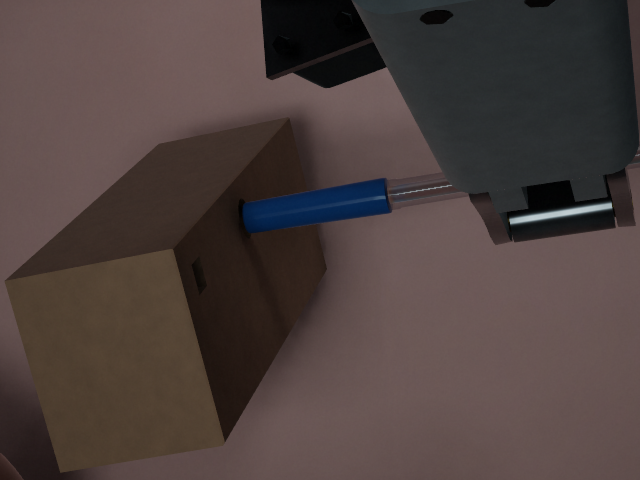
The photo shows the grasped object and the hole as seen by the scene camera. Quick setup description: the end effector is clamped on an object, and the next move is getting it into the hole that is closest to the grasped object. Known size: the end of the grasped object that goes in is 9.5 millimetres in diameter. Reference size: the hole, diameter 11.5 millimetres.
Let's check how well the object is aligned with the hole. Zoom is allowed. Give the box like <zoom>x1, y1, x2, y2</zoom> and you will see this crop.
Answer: <zoom>190, 170, 380, 360</zoom>
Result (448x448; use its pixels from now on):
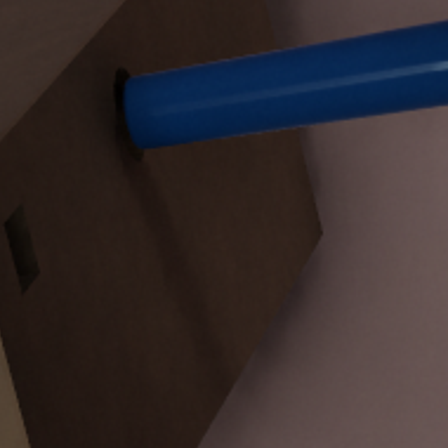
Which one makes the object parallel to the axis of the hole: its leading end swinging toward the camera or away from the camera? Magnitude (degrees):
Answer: away, 1°
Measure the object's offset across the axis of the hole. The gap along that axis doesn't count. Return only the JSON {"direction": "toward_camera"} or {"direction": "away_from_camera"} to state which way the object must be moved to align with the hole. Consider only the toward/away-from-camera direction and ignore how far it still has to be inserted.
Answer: {"direction": "away_from_camera"}
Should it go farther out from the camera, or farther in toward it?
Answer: Farther out from the camera, 6.7 mm.
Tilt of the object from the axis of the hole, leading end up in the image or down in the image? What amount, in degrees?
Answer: up, 2°
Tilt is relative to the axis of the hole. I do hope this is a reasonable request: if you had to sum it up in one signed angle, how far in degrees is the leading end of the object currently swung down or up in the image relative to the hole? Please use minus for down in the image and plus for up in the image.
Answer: +2°
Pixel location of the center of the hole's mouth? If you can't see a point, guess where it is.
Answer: (129, 114)
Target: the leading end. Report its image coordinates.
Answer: (131, 114)
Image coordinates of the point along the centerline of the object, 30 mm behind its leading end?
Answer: (377, 74)
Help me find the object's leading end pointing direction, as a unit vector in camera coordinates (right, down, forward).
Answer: [-0.96, 0.15, 0.22]
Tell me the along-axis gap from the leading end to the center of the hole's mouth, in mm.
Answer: 2.1 mm
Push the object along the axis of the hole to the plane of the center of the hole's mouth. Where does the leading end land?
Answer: (115, 117)
